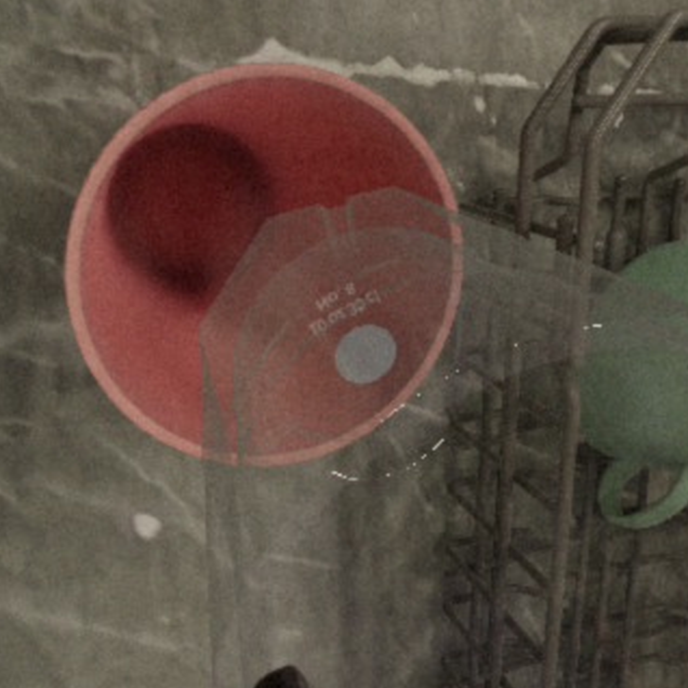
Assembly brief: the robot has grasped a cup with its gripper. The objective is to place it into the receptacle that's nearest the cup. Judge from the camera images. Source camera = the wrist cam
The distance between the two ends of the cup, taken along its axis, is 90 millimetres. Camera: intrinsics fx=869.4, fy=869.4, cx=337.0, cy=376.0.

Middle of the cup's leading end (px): [356, 342]
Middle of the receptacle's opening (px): [278, 279]
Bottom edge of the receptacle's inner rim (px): [282, 455]
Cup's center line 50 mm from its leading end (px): [445, 468]
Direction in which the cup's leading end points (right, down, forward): [-0.26, -0.43, 0.86]
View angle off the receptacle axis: 18 degrees
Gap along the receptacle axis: 15 mm
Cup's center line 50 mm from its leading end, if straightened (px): [462, 427]
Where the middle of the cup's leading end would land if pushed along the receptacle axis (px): [334, 324]
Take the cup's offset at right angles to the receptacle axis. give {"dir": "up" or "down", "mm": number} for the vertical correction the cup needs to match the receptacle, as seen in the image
{"dir": "up", "mm": 11}
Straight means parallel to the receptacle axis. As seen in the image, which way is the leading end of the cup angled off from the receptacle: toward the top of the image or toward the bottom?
top
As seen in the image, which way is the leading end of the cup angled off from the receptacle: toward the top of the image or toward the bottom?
top
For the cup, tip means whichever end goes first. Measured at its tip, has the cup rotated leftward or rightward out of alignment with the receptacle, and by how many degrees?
Rightward, 3°
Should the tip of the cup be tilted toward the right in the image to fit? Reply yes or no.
no
